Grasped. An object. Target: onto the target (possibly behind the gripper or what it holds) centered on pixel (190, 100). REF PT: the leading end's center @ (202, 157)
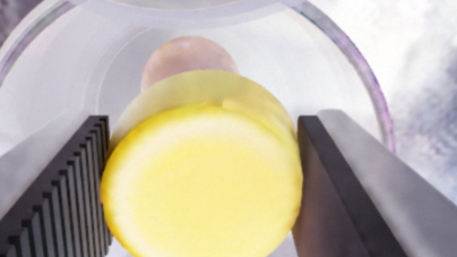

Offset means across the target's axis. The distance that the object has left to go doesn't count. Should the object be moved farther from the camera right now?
Yes
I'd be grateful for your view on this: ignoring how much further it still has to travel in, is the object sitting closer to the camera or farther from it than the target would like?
closer
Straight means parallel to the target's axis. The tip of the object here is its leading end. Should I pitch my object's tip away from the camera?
Yes.
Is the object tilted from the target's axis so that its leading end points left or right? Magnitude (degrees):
0°
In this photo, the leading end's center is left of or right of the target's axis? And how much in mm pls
2.9 mm right
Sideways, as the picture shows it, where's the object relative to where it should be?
Too far right
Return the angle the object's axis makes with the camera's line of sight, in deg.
29
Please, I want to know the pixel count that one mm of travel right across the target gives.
4.3
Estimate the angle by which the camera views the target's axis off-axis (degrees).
18
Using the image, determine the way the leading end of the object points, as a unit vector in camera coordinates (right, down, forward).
[0.01, -0.66, 0.75]
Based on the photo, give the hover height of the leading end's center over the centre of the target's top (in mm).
45.0
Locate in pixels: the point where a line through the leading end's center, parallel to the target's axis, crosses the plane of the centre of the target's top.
(203, 81)
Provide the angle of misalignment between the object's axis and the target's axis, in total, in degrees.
7
